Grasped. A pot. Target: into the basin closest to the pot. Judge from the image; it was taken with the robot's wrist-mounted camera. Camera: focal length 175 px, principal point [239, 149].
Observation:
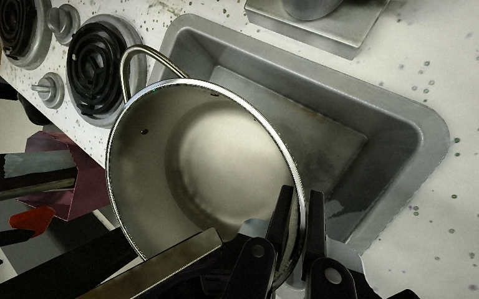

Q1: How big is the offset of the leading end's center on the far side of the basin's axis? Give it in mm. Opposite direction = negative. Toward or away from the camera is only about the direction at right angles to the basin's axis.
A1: 6
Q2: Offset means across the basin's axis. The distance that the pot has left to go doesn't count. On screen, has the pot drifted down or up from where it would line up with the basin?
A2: Down
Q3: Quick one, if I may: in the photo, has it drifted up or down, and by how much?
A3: Down, 15 mm
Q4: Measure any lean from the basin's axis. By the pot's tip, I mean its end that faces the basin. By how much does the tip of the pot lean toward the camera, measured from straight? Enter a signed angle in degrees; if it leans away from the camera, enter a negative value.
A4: 4°
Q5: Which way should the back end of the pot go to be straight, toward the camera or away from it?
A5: Toward the camera, by 4°.
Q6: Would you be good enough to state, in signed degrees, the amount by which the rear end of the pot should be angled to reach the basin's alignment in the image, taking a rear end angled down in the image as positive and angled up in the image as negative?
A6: -6°
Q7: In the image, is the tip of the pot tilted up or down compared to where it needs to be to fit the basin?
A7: up
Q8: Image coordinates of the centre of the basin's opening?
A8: [235, 149]
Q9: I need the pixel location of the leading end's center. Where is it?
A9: [229, 169]
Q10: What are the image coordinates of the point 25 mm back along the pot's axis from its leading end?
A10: [214, 179]
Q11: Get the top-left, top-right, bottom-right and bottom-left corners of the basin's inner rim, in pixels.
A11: [179, 23], [434, 132], [300, 297], [130, 159]
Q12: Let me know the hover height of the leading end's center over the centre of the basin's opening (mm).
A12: 12
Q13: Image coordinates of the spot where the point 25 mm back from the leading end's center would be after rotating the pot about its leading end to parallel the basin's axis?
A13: [215, 175]
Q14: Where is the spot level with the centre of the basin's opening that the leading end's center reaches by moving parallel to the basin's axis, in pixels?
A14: [234, 167]
